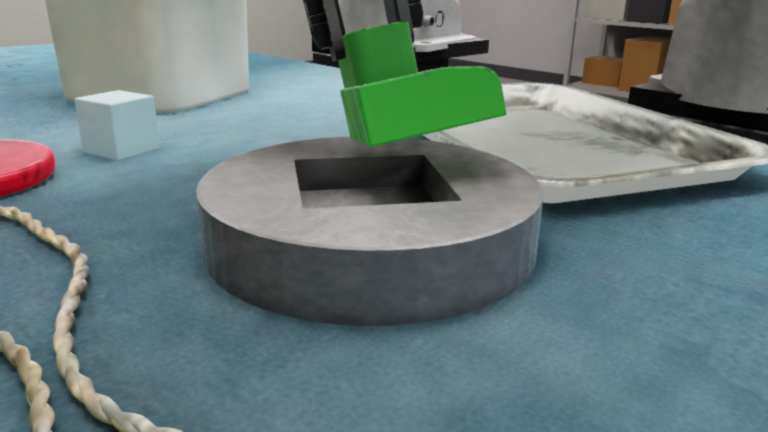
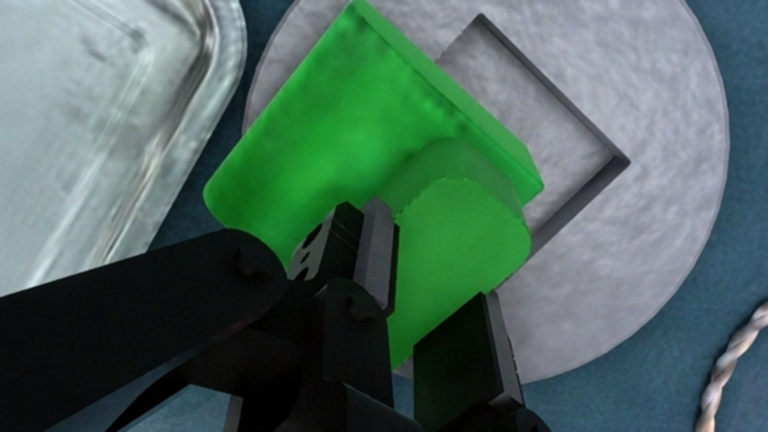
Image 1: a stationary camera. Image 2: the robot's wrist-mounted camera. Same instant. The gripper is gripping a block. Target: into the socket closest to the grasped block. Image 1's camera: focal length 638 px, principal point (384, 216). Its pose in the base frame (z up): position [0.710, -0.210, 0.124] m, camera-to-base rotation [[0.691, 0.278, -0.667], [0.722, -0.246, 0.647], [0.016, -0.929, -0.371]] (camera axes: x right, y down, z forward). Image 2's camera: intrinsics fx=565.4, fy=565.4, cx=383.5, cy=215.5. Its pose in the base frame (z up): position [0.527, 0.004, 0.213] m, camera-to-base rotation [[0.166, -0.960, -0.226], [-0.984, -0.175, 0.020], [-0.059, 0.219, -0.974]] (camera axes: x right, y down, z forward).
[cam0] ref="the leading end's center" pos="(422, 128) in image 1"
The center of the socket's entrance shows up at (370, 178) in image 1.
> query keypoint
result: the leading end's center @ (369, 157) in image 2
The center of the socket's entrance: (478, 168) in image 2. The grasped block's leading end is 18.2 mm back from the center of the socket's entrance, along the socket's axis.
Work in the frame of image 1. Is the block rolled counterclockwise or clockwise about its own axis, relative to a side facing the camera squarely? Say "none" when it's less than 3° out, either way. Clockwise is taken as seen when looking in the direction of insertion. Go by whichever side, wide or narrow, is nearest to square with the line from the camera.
counterclockwise

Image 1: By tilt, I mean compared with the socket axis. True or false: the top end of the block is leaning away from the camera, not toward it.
True

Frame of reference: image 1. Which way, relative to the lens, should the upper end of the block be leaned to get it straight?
Toward the lens

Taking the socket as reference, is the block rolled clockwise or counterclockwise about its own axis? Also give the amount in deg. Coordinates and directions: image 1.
counterclockwise, 1°

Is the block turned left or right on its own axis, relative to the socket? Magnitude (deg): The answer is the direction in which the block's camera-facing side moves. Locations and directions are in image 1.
right, 1°

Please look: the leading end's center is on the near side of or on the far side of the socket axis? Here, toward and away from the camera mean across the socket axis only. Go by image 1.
far side

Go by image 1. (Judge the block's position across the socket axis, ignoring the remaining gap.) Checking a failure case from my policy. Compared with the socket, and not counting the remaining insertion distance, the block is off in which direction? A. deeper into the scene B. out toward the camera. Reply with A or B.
A
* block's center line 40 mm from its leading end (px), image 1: (405, 44)
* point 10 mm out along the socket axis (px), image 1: (371, 157)
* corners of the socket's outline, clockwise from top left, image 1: (294, 159), (423, 154), (462, 200), (302, 208)
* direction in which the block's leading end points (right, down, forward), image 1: [0.21, 0.95, 0.21]
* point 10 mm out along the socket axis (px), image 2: (482, 173)
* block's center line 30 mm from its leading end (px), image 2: (361, 206)
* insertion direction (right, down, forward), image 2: [0.06, -0.22, 0.97]
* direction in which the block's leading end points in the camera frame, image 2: [0.05, -0.48, 0.87]
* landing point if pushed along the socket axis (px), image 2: (374, 151)
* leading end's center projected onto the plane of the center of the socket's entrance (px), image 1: (420, 164)
